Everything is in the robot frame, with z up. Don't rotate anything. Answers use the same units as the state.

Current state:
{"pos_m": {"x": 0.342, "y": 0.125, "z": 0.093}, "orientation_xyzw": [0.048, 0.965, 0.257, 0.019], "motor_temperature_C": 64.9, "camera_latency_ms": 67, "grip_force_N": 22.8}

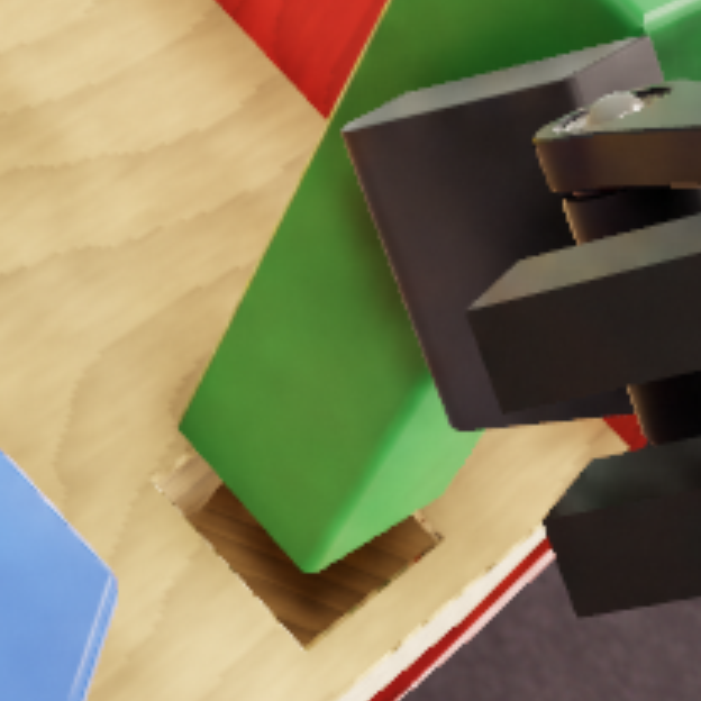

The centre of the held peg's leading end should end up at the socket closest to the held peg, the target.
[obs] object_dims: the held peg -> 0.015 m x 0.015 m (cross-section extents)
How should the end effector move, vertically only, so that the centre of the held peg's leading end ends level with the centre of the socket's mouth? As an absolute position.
{"x": 0.342, "y": 0.125, "z": 0.092}
